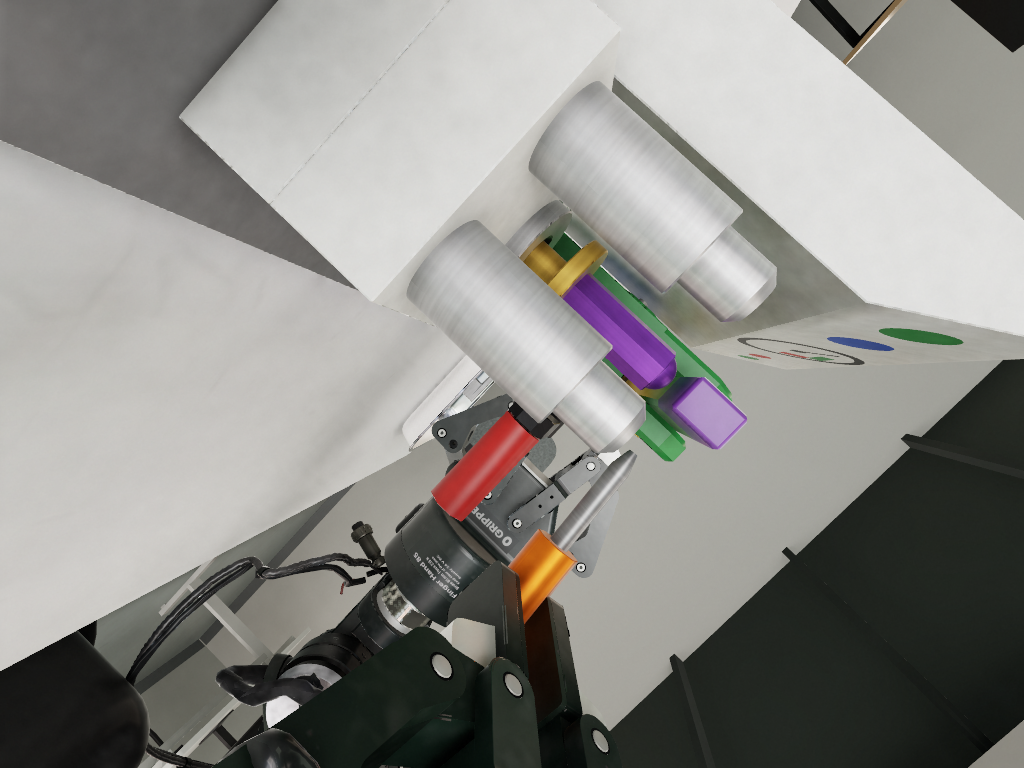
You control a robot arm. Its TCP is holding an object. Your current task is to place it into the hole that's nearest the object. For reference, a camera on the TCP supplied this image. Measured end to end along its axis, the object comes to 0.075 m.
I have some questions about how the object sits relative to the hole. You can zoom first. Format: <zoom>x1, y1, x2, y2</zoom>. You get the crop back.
<zoom>560, 420, 700, 560</zoom>
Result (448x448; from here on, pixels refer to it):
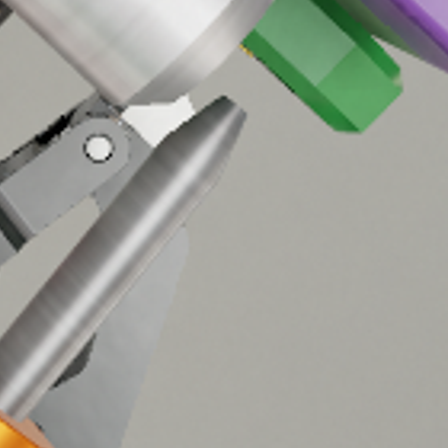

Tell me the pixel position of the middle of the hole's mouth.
(244, 45)

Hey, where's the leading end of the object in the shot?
(235, 104)

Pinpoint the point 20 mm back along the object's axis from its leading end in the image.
(90, 283)

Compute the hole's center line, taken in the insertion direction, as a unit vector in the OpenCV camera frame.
[0.69, -0.72, -0.06]

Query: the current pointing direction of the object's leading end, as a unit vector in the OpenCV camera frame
[0.64, -0.77, 0.03]

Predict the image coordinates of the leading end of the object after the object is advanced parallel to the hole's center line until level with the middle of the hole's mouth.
(270, 68)

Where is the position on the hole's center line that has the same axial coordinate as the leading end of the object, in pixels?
(210, 80)

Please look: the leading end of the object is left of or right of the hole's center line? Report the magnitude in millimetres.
3 mm right

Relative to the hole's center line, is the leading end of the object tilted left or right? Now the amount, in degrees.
5° left

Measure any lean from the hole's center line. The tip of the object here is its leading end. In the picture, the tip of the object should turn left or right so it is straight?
right

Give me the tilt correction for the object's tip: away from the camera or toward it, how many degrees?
Toward the camera, 4°
